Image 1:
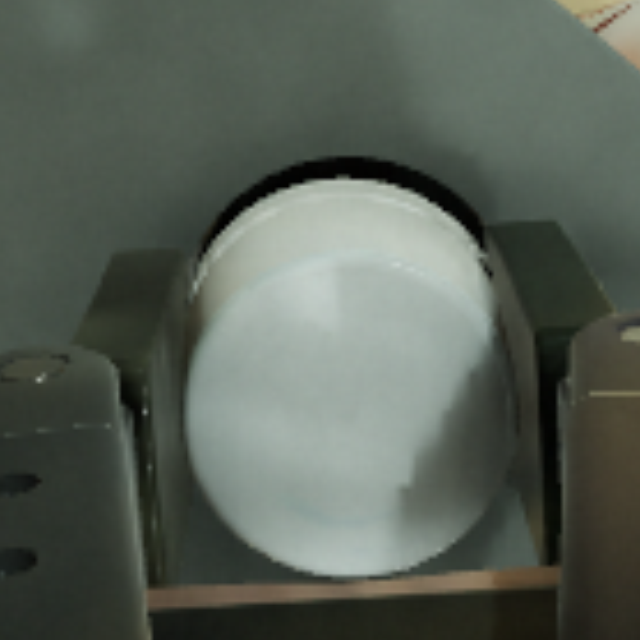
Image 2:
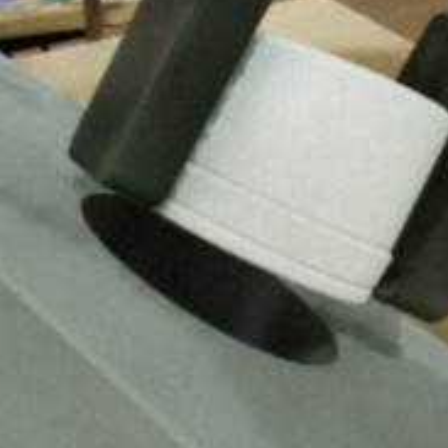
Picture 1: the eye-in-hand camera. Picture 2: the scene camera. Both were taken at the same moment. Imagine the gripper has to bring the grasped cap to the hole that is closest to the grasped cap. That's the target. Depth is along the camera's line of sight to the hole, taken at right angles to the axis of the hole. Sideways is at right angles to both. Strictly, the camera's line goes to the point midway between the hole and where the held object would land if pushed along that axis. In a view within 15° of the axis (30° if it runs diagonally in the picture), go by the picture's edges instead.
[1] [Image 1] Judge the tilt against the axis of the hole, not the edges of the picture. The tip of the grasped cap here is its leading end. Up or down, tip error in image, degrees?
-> Up 8°

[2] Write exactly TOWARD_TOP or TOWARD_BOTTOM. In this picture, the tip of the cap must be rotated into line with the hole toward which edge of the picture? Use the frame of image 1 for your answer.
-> TOWARD_BOTTOM

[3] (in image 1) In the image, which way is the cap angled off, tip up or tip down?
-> Tip up
